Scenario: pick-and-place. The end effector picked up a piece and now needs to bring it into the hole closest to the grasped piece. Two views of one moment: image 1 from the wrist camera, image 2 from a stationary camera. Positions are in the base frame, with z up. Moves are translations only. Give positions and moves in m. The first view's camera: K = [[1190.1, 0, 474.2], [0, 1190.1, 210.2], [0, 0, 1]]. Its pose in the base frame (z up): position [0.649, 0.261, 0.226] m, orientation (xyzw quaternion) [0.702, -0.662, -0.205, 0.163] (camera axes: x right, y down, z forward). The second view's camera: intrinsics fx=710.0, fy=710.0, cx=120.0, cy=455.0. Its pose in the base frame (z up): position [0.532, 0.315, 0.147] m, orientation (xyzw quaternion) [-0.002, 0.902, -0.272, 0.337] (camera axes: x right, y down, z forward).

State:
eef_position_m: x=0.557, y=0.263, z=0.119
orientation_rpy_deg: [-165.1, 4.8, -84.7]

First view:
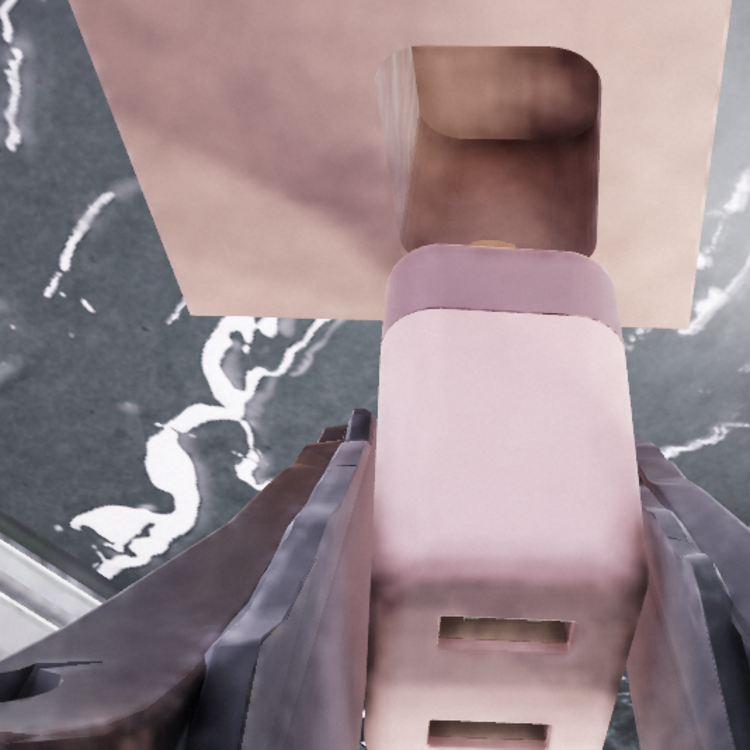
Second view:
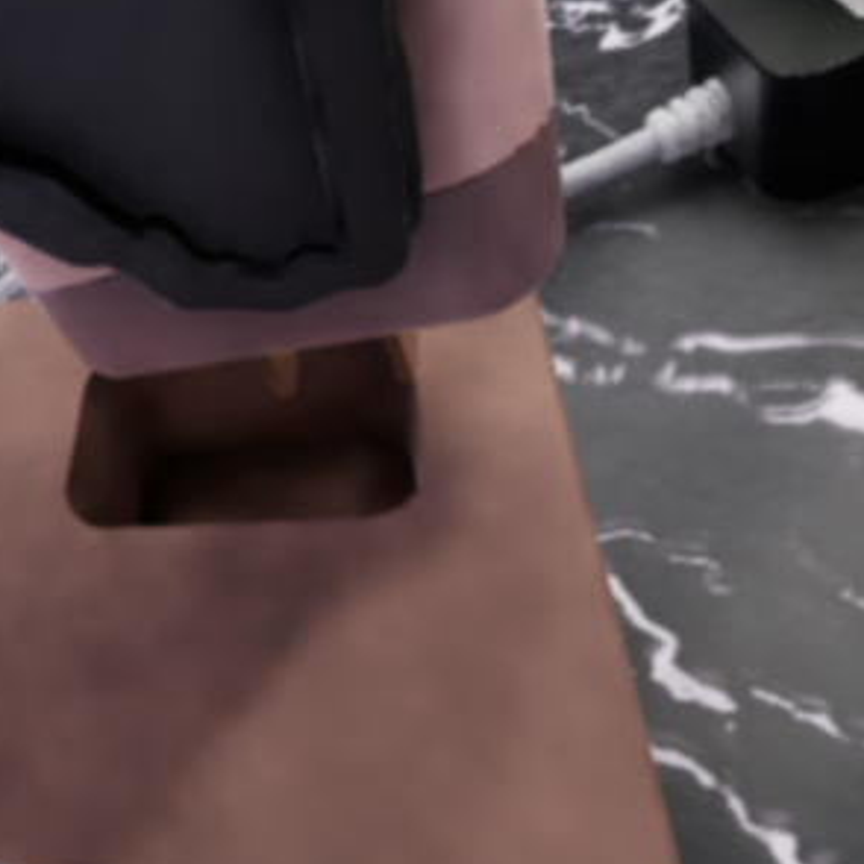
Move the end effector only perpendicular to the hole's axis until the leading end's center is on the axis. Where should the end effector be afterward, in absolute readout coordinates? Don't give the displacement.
x=0.571, y=0.263, z=0.123
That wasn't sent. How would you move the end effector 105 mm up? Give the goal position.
x=0.557, y=0.263, z=0.224
